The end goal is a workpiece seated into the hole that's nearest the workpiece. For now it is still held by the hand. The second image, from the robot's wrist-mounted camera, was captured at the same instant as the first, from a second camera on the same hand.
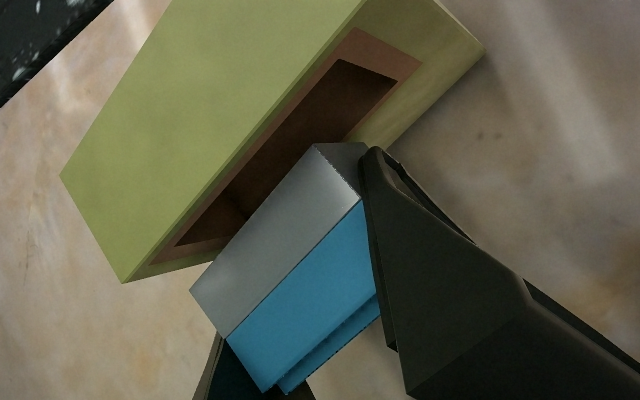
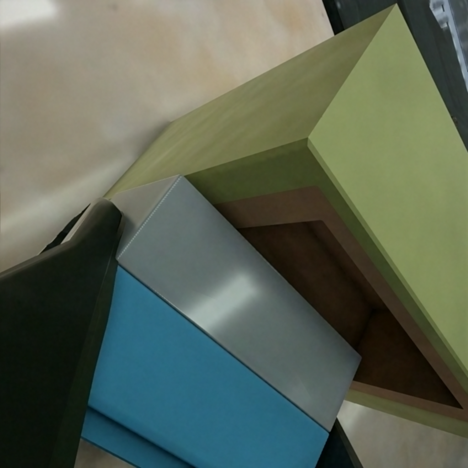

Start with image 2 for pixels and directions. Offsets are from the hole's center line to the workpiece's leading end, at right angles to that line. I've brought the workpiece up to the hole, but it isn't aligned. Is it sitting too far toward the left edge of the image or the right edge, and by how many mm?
The left edge, 24.7 mm

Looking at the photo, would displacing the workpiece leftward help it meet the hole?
No

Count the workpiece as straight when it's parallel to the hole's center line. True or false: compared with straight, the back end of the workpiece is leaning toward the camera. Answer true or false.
false

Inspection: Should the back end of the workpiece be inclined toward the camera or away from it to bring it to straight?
The back end should be inclined 4° toward the camera.

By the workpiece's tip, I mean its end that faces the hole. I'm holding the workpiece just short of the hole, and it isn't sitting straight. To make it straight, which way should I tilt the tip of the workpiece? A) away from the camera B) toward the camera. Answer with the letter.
A

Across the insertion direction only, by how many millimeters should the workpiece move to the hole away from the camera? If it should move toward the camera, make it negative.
+3.2 mm

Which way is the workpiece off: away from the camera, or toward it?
toward
